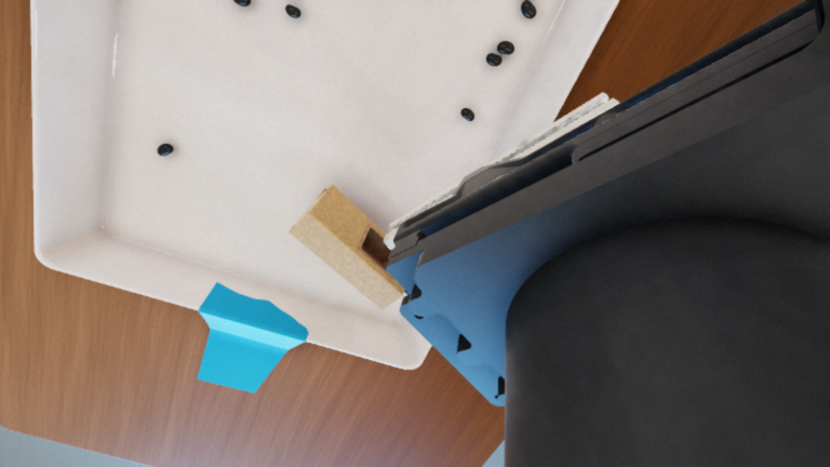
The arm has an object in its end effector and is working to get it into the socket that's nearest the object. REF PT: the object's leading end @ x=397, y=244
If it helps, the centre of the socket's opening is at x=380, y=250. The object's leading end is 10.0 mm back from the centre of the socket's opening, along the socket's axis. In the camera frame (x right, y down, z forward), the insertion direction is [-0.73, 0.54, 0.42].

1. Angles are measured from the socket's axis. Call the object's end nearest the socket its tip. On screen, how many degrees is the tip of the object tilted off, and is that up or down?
6°, up
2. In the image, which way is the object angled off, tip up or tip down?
Tip up
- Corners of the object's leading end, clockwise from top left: x=390, y=222, x=411, y=246, x=405, y=266, x=382, y=241
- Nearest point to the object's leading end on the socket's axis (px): x=392, y=241
